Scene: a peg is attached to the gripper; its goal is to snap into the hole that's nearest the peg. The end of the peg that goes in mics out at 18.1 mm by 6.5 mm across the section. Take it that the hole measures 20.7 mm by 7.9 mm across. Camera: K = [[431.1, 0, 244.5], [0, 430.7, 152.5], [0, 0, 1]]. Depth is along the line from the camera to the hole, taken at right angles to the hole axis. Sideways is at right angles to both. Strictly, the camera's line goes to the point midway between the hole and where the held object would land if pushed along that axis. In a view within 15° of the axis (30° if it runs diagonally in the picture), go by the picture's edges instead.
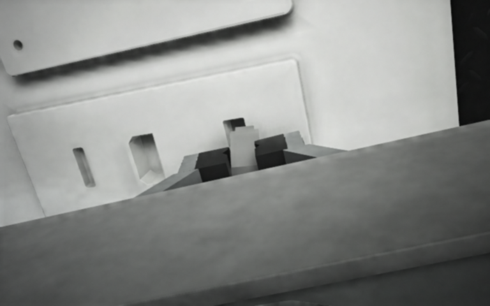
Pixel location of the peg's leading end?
[247, 150]

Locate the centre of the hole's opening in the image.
[239, 146]

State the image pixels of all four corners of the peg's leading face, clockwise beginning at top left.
[235, 127], [253, 125], [258, 173], [240, 175]

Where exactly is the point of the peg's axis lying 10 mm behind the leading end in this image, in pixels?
[247, 161]

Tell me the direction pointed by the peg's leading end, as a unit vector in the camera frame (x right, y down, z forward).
[0.00, -0.35, 0.94]

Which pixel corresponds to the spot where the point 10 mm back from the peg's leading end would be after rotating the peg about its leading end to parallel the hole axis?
[241, 160]

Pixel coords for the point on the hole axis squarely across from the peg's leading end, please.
[237, 149]

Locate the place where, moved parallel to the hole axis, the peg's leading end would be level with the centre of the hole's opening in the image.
[248, 147]

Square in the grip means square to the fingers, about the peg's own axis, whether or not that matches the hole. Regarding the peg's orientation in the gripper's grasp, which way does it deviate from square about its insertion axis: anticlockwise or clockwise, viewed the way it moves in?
Clockwise

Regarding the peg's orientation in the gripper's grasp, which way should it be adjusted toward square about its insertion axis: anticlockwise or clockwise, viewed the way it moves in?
Anticlockwise

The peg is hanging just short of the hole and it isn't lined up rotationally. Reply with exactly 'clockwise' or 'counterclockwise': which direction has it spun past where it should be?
clockwise

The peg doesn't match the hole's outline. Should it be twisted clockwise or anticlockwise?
anticlockwise

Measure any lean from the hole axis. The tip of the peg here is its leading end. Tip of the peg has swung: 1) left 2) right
1

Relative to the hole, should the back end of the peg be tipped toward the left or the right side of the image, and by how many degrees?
Toward the left side, 10 degrees

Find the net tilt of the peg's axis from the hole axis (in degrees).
11°
